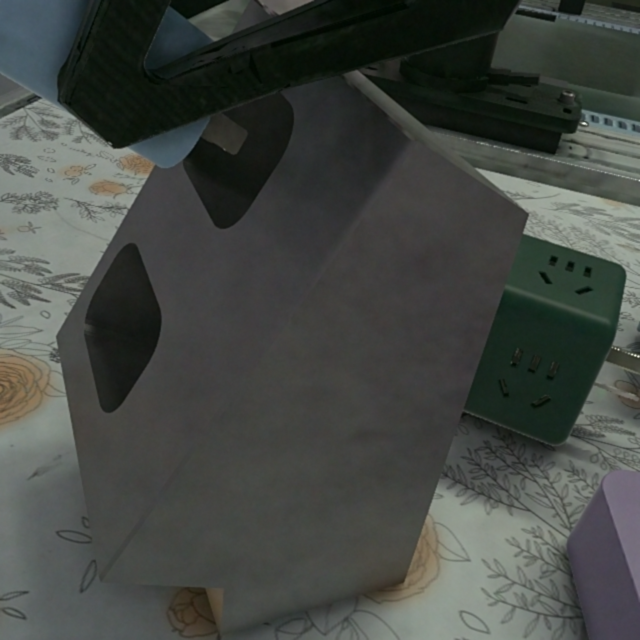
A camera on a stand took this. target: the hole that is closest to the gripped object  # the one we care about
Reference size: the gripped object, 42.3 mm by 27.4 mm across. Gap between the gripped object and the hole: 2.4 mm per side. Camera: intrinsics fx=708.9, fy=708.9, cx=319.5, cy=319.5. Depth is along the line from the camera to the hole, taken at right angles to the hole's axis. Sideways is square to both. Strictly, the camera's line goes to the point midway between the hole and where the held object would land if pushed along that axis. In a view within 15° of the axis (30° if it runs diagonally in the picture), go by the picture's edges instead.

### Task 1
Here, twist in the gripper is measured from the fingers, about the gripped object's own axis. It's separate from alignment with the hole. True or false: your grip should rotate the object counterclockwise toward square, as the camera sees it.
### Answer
False
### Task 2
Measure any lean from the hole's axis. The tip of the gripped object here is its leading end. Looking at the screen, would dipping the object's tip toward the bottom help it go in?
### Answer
No
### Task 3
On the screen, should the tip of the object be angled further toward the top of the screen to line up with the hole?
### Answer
Yes
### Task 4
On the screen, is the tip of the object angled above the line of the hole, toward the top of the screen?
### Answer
No
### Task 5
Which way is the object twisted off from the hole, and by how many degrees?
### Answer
Counterclockwise, 13.5°
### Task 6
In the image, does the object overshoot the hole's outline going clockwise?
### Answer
No.
